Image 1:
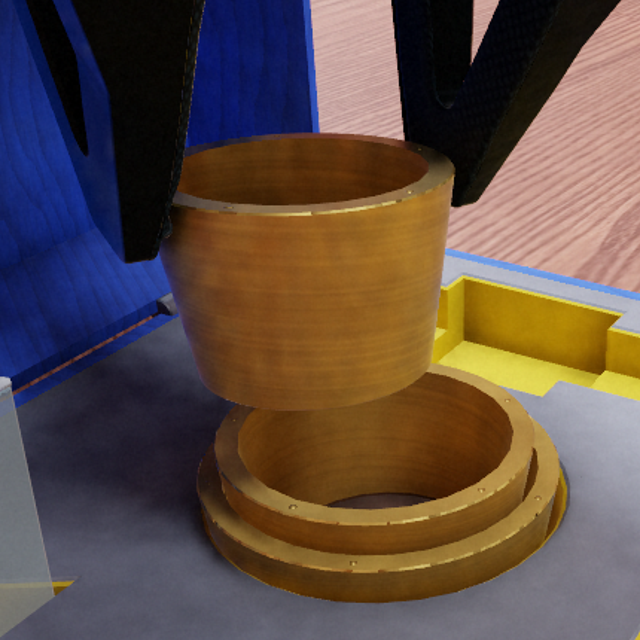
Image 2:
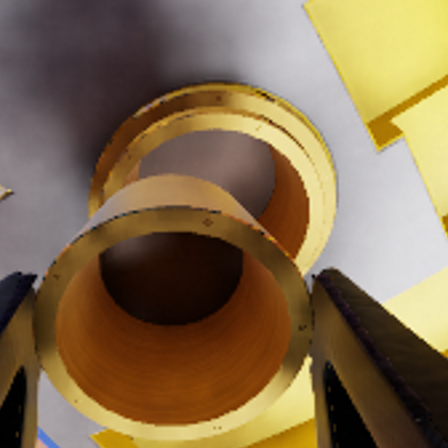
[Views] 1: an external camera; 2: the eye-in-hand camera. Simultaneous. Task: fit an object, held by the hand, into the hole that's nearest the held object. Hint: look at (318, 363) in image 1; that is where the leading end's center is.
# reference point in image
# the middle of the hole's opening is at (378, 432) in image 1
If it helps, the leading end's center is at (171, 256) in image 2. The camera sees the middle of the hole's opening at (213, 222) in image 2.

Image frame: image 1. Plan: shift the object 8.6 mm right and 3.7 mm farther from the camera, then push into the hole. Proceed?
No. Swing the object's rear end 5° closer to the camera, pivoting on its leading end. Then make that move, and push it straight in.
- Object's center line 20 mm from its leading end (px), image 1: (306, 237)
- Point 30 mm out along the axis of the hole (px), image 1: (371, 262)
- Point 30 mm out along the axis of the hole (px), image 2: (224, 298)
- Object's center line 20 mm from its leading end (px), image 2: (172, 306)
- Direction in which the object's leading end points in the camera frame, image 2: [0.03, -0.20, 0.98]
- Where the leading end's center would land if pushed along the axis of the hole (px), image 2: (171, 221)
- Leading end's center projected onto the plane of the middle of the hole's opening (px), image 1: (324, 447)

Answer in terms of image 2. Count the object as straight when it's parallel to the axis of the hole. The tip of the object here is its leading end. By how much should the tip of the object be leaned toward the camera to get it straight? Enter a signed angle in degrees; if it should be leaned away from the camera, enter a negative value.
5°
